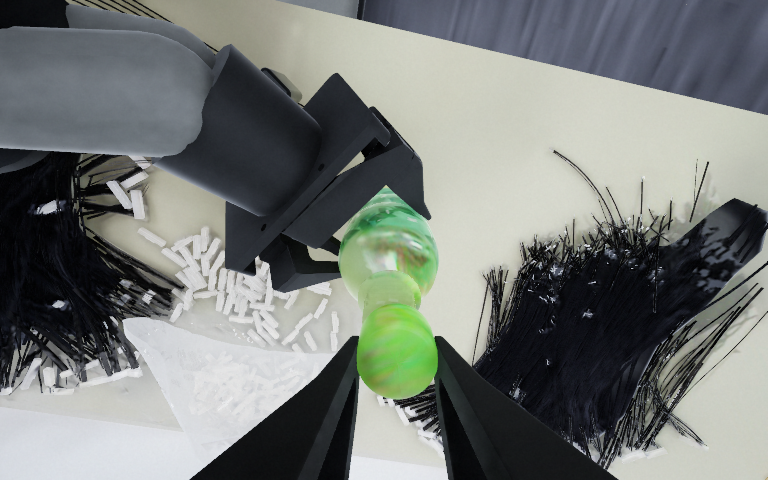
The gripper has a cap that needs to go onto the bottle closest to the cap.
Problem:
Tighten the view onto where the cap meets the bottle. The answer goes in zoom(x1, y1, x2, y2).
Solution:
zoom(350, 270, 500, 420)
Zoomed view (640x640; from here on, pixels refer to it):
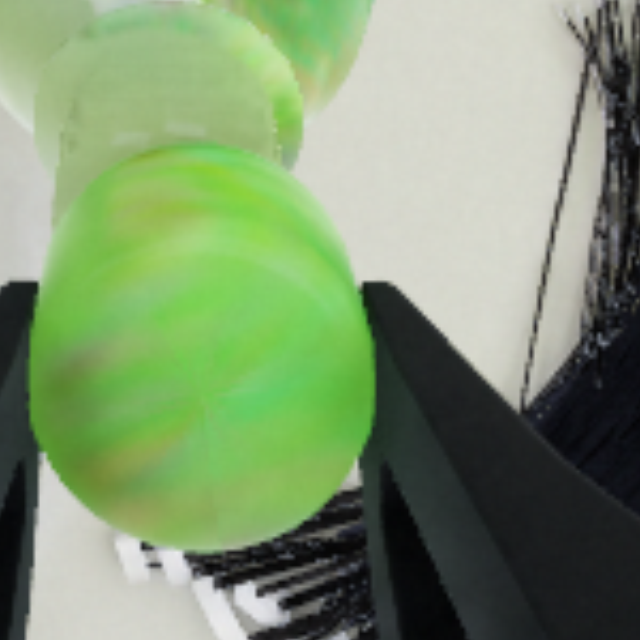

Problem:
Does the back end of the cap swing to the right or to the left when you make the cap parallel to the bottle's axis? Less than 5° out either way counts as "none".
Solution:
none

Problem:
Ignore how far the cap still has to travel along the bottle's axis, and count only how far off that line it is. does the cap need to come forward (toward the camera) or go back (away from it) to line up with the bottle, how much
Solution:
forward, 2.9 mm

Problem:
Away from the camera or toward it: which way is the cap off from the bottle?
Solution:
away

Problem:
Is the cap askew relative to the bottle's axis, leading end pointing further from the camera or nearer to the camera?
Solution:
Further

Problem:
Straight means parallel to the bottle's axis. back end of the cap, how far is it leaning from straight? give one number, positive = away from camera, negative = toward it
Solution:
-15.3°

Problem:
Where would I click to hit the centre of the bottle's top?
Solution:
(170, 222)

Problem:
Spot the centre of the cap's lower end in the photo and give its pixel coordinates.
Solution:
(196, 287)

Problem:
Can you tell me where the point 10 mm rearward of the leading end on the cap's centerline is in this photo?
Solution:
(198, 338)

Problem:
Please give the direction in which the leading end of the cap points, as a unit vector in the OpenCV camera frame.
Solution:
[0.02, -0.12, 0.99]

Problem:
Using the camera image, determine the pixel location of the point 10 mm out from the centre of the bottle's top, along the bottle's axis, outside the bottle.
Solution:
(170, 290)

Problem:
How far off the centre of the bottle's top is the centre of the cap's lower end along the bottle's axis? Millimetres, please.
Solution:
6.3 mm

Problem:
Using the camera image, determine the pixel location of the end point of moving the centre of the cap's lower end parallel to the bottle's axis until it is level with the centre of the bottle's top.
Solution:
(194, 244)

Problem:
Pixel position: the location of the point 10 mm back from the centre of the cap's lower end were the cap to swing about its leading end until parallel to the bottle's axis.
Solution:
(198, 364)

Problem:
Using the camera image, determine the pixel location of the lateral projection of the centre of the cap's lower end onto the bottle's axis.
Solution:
(170, 263)
